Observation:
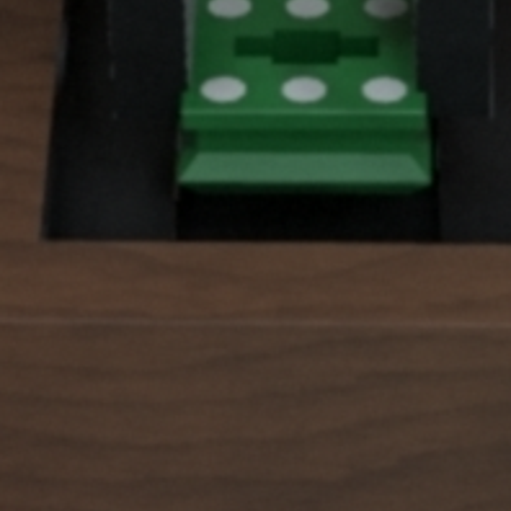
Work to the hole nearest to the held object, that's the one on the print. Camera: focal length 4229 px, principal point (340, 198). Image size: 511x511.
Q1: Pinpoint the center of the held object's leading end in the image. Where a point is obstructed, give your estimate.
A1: (307, 135)

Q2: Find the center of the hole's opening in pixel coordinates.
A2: (307, 171)

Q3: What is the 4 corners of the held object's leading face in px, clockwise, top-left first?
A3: (196, 73), (422, 74), (422, 200), (186, 199)

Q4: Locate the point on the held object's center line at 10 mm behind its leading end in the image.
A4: (306, 55)

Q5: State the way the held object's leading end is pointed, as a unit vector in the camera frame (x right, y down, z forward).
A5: [0.01, 0.83, 0.56]

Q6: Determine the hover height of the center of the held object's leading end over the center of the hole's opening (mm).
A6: 4.1

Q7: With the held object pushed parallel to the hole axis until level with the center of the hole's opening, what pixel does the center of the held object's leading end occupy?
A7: (306, 166)

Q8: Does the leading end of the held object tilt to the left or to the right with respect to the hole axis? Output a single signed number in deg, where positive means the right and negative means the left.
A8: 1

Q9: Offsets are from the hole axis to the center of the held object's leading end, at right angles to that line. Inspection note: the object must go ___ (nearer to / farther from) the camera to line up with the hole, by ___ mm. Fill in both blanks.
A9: Nearer to, 0.9 mm

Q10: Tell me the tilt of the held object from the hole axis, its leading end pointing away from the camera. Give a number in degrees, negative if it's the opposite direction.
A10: -3

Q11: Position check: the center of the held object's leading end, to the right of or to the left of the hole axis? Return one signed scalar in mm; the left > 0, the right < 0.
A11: 0.1
